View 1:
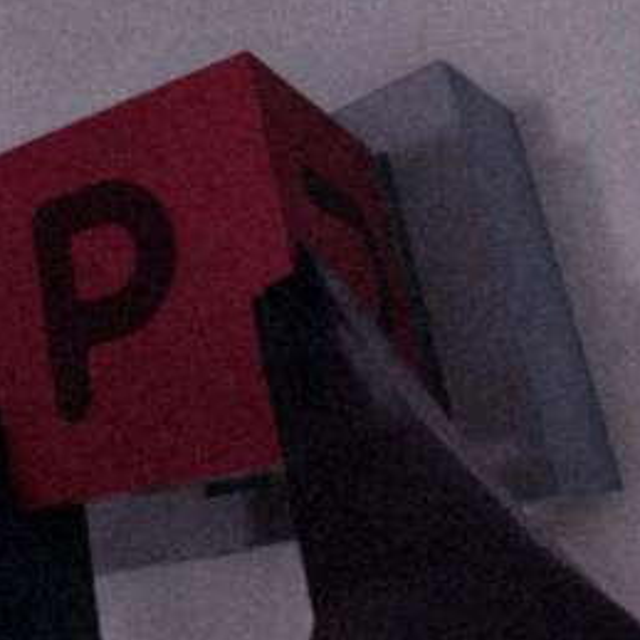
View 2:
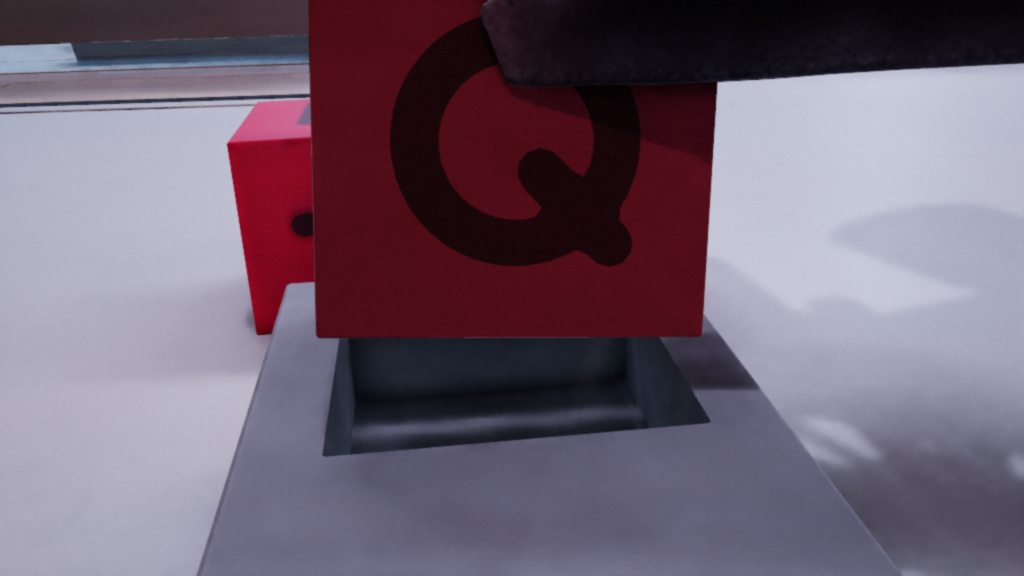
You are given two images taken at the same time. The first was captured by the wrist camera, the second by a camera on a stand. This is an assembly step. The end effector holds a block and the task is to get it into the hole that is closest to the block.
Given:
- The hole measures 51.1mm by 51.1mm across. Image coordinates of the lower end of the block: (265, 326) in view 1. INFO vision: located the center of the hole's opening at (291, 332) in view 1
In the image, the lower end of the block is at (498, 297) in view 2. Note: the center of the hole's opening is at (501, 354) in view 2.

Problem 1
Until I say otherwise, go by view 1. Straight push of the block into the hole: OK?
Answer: No. Swing the block's tail end 10.6° away from the camera, pivoting on its leading end. Move the block 0.7 mm away from the camera. Then guide it straight in.
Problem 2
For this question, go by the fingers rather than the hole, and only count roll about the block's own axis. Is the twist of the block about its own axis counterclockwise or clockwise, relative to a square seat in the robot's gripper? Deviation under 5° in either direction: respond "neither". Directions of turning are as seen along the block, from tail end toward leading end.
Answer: clockwise
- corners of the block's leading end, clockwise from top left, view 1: (124, 232), (371, 147), (441, 442), (168, 492)
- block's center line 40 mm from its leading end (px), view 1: (148, 301)
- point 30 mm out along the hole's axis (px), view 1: (187, 312)
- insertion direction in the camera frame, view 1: [0.65, 0.14, 0.74]
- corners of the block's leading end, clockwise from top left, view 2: (348, 267), (625, 268), (703, 338), (315, 339)
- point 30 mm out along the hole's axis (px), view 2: (492, 166)
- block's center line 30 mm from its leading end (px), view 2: (502, 96)
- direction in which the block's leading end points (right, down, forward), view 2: [-0.02, 0.98, 0.20]
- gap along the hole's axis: 9.3 mm
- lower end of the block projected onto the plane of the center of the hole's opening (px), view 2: (501, 352)
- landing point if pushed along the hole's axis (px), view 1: (295, 331)
